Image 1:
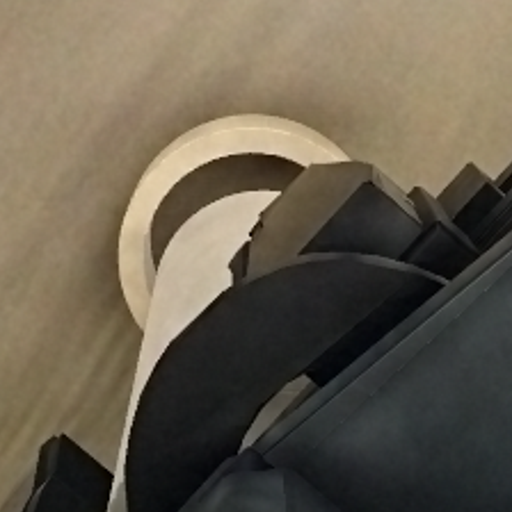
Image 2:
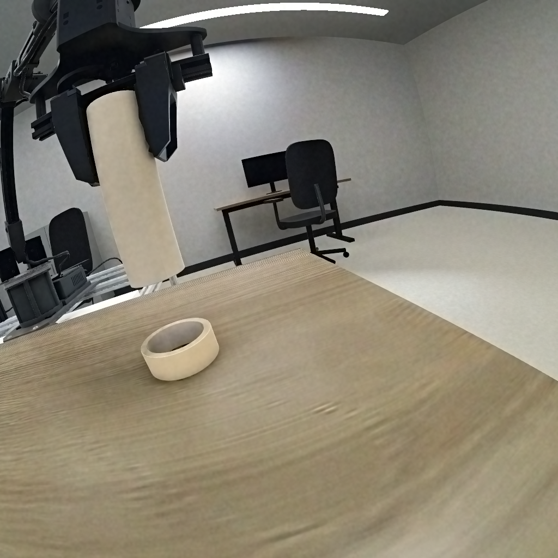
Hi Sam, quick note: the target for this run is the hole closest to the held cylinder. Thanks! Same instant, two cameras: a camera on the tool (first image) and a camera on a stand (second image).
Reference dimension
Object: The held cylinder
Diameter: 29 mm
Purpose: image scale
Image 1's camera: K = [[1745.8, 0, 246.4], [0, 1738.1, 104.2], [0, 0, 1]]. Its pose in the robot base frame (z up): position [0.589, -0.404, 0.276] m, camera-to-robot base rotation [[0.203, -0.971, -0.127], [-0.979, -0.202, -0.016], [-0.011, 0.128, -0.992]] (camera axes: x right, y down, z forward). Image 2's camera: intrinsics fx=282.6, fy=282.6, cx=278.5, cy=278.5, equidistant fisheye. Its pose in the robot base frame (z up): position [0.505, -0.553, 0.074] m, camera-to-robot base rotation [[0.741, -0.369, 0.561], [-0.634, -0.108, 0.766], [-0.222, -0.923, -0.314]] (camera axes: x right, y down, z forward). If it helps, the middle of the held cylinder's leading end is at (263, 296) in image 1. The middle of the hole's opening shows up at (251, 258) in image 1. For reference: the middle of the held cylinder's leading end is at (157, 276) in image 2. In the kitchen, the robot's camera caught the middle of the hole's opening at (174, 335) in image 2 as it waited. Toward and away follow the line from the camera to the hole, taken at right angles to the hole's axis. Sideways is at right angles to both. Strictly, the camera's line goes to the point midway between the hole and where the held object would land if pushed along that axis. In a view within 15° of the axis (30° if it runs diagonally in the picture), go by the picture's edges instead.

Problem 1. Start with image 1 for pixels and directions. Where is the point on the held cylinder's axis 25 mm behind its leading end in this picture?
(265, 346)
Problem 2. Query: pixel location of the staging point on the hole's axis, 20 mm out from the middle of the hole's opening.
(250, 289)
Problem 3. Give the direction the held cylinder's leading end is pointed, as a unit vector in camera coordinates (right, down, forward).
[0.00, -0.13, 0.99]
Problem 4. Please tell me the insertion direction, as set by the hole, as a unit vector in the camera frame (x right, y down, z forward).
[0.01, -0.13, 0.99]
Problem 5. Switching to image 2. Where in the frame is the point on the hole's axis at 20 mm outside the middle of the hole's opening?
(161, 301)
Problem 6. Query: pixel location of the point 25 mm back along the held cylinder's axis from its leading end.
(142, 227)
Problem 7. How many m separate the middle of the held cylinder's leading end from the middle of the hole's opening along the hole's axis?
0.033 m
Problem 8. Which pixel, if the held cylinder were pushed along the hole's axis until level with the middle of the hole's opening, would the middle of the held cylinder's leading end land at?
(179, 334)
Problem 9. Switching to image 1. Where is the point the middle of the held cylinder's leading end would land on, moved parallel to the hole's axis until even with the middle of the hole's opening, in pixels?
(263, 245)
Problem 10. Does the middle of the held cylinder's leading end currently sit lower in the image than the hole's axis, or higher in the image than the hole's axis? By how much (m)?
Higher, 0.002 m
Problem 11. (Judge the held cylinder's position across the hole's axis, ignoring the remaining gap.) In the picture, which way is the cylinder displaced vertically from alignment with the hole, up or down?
Up
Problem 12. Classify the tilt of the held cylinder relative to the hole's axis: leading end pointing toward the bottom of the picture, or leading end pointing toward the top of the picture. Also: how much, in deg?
0 degrees
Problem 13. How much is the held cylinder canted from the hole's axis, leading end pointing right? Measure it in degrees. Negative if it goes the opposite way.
-1
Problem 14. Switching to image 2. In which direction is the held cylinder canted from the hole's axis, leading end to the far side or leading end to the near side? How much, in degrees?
Far side, 1 degree
